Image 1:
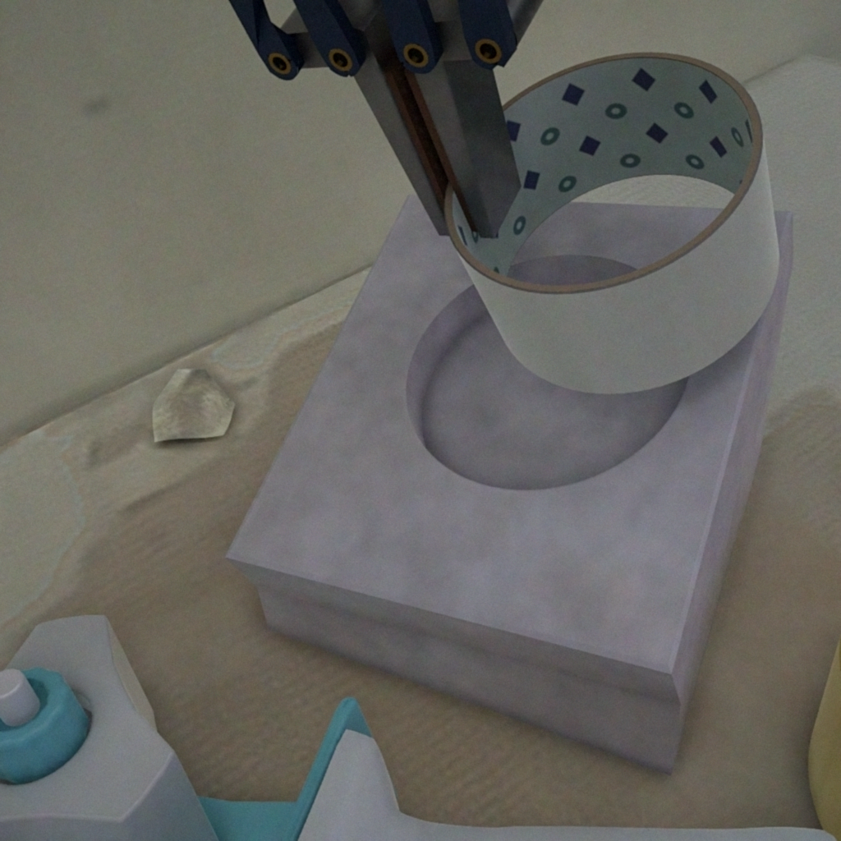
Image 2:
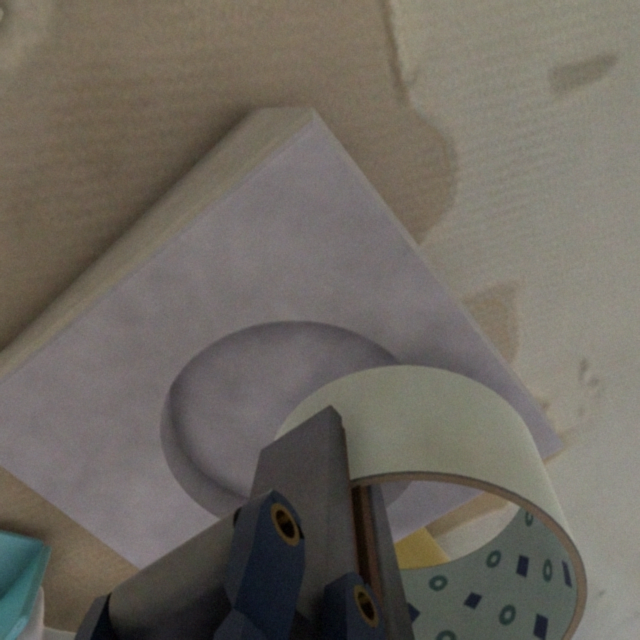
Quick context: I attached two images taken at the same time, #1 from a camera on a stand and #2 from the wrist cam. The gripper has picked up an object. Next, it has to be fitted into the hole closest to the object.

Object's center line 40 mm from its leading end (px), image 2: (410, 589)
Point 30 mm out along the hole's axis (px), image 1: (519, 298)
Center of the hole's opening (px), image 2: (294, 439)

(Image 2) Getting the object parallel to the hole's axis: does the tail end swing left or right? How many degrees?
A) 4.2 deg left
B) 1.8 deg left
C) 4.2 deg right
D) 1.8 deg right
C

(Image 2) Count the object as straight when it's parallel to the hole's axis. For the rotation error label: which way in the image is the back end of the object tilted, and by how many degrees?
Left, 4.2°

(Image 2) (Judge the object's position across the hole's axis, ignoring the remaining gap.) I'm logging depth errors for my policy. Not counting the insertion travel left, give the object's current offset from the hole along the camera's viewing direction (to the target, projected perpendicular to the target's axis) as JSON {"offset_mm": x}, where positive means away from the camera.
{"offset_mm": 6}

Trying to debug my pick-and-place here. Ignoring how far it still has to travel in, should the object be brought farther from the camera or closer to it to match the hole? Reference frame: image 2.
Closer
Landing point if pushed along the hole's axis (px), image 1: (637, 310)

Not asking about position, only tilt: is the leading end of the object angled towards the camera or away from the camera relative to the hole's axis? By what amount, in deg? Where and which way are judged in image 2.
Away, 0.9 deg

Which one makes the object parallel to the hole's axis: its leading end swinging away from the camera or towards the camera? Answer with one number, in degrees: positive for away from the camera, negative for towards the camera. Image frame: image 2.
-0.9
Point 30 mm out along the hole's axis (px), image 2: (292, 506)
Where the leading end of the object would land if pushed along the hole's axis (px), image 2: (394, 446)

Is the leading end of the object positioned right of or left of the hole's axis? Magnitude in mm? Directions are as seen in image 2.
Right, 32 mm

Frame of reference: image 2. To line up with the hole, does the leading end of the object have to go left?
Yes
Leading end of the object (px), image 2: (400, 479)
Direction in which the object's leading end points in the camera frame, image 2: [0.06, -0.44, 0.89]
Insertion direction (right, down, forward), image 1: [0.31, 0.55, 0.78]
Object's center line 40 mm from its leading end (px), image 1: (597, 176)
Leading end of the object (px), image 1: (629, 275)
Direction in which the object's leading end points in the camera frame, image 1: [0.37, 0.51, 0.77]
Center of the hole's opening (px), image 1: (542, 363)
